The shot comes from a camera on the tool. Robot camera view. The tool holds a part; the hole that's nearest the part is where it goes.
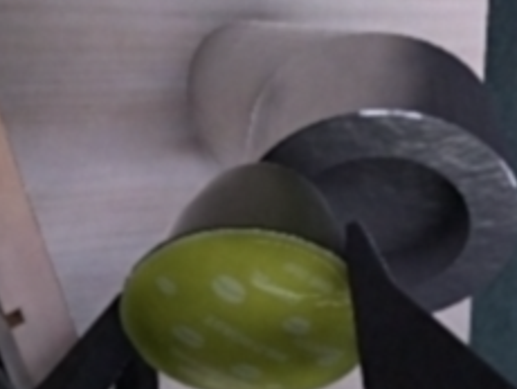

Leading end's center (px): (262, 205)
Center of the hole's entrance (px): (378, 228)
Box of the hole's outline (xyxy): [286, 156, 470, 291]
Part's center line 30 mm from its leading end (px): (250, 303)
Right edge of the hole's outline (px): (470, 231)
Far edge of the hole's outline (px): (372, 291)
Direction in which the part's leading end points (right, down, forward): [0.03, -0.55, 0.84]
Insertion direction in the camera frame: [0.04, -0.53, 0.84]
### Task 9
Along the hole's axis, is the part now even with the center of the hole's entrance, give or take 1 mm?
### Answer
Yes
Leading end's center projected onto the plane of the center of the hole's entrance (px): (262, 204)
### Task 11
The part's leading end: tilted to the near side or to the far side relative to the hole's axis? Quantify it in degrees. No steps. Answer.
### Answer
Near side, 1 deg
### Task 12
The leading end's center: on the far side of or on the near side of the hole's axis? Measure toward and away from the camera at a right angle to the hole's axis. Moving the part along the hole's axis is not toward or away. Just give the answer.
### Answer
Near side
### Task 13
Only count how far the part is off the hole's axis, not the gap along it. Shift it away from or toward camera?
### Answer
Away
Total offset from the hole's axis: 29 mm
